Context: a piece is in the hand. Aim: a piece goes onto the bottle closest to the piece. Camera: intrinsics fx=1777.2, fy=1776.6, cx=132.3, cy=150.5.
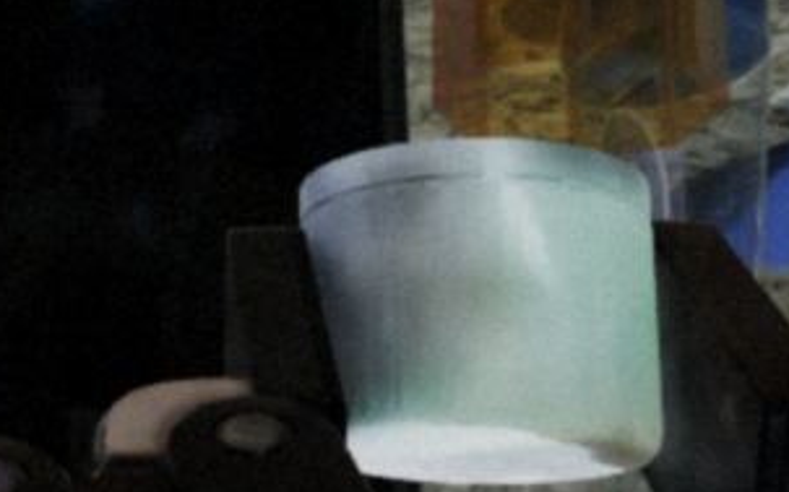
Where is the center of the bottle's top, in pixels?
(579, 108)
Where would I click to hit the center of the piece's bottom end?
(470, 191)
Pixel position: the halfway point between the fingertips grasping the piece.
(455, 317)
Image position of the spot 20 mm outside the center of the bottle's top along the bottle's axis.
(584, 315)
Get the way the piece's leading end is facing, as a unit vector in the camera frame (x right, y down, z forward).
[0.05, -0.94, 0.33]
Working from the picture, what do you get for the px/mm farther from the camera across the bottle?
4.3
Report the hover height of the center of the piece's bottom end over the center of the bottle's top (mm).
8.2 mm
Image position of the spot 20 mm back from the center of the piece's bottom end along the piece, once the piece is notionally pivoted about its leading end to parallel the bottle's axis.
(470, 403)
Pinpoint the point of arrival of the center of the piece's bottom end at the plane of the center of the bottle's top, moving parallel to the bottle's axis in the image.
(470, 110)
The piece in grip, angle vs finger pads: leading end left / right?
Right
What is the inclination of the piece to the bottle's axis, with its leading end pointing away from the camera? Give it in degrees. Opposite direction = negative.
-3
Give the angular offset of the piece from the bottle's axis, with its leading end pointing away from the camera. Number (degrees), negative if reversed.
-3
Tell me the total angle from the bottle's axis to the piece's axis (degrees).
3 deg
